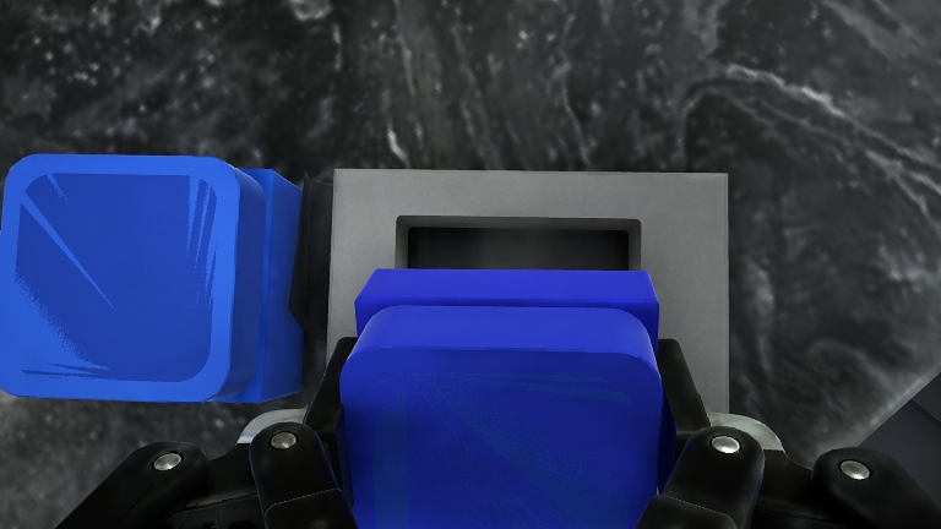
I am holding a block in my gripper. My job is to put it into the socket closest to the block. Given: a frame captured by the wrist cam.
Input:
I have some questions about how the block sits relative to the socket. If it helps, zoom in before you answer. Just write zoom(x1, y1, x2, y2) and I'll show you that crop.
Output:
zoom(310, 30, 800, 520)
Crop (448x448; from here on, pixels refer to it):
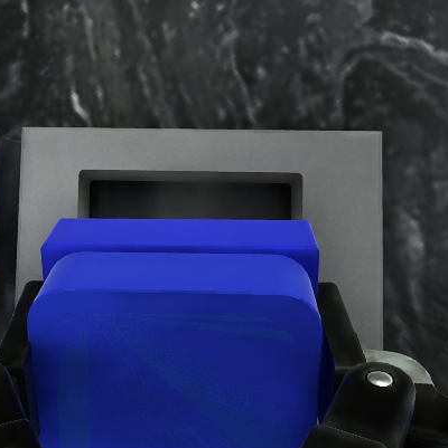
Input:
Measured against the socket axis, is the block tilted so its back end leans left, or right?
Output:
left
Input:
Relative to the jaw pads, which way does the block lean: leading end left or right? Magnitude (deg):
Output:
right, 2°
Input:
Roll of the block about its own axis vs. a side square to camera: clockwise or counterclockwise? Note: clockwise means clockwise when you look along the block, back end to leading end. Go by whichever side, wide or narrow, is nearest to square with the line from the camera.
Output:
counterclockwise
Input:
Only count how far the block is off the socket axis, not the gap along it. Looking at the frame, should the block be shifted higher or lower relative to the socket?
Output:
Higher
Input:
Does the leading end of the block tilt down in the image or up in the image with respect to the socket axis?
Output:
up
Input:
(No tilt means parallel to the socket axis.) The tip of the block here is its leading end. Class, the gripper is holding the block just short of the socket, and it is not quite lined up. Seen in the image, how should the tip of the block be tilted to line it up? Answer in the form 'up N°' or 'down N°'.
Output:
down 24°
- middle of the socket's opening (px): [187, 283]
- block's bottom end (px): [182, 331]
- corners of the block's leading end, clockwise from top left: [56, 217], [310, 219], [299, 437], [72, 428]
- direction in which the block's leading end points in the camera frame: [0.10, -0.33, 0.94]
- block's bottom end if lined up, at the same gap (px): [187, 283]
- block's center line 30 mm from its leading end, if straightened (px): [181, 341]
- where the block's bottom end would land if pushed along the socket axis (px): [183, 327]
